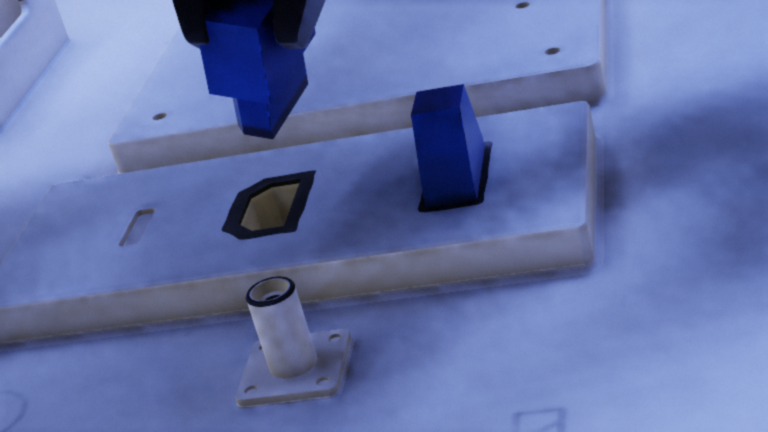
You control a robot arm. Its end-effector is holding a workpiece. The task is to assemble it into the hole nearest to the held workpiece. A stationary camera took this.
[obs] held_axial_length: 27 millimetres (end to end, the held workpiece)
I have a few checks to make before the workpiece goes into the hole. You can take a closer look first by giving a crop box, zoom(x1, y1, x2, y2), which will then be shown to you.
zoom(180, 0, 500, 320)
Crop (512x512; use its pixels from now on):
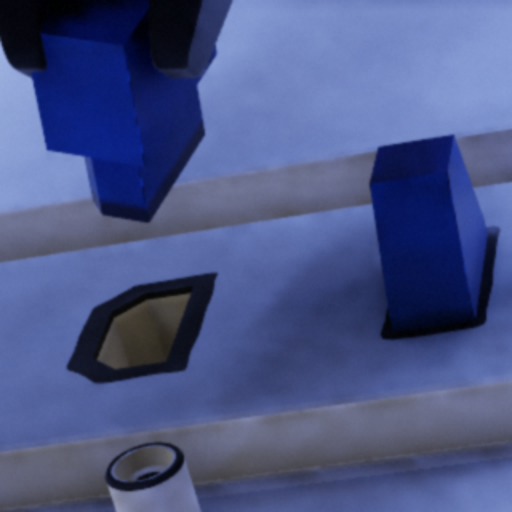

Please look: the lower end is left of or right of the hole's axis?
Right

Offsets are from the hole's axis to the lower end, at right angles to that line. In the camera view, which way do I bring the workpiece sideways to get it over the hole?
To the left

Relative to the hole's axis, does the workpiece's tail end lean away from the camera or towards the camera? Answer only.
Towards

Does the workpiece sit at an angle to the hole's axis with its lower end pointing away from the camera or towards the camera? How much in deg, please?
Away, 16°

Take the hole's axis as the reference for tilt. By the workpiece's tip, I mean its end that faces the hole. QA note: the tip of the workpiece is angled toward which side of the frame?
Left

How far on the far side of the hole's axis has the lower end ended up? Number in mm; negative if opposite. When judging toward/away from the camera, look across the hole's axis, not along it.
-2.7

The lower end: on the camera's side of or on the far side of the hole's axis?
Camera's side

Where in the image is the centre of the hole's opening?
(143, 327)

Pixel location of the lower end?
(146, 172)

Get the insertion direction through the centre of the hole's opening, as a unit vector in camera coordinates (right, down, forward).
[0.23, 0.85, 0.47]

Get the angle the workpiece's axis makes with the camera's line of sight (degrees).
52°

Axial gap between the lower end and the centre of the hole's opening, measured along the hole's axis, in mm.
20.4 mm

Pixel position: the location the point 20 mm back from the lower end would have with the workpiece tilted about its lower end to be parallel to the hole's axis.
(99, 14)

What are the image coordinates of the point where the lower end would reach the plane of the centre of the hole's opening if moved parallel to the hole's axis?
(192, 323)
